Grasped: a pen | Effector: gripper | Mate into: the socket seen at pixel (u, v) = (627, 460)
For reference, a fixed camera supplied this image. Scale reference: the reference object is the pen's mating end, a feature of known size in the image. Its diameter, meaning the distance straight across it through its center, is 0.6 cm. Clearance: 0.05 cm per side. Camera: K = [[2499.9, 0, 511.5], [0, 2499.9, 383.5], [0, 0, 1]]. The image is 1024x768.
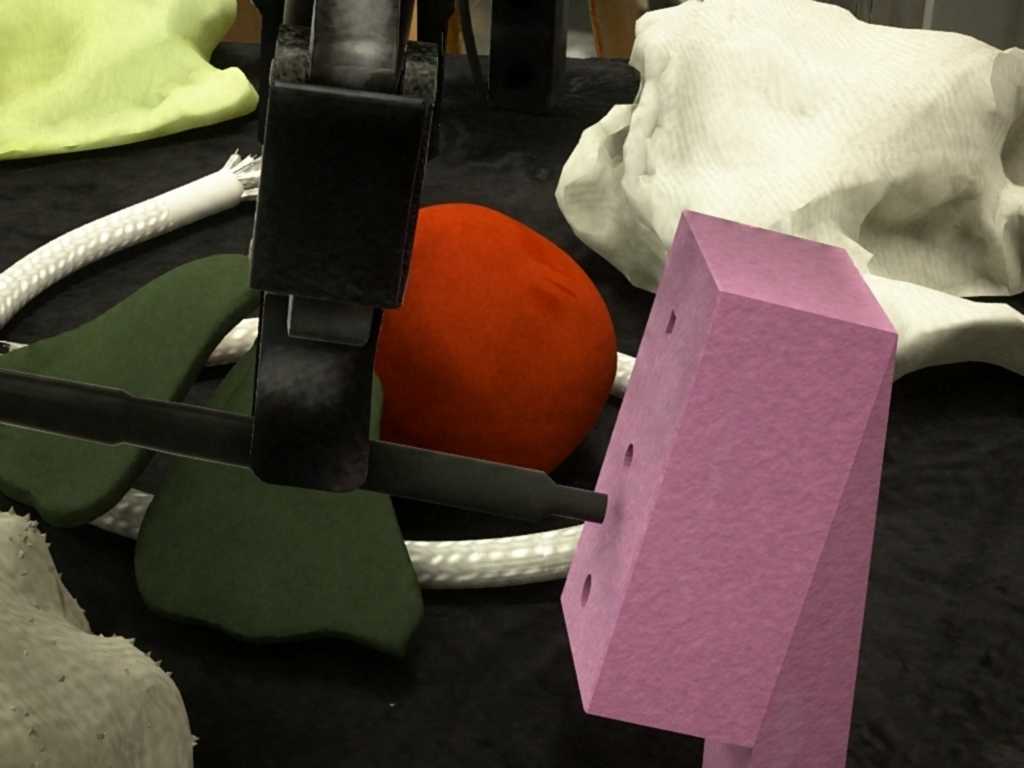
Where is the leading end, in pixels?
[604, 509]
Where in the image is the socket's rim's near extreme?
[631, 461]
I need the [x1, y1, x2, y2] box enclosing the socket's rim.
[622, 443, 633, 478]
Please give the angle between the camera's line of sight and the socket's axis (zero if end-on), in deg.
77
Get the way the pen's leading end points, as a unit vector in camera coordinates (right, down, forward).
[0.98, 0.19, 0.11]
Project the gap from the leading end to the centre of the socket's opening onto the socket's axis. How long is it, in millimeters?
2.7 mm
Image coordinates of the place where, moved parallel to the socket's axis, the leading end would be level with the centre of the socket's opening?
[617, 512]
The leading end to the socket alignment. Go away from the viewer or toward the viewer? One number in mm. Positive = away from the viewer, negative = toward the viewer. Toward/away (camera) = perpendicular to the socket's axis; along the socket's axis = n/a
1.0
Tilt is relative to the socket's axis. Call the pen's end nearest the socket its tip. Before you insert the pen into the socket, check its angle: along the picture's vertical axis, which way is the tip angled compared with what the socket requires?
Up
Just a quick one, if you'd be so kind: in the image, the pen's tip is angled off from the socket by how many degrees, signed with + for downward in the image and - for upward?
-2°
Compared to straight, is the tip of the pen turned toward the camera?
Yes
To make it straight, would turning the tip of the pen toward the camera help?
No
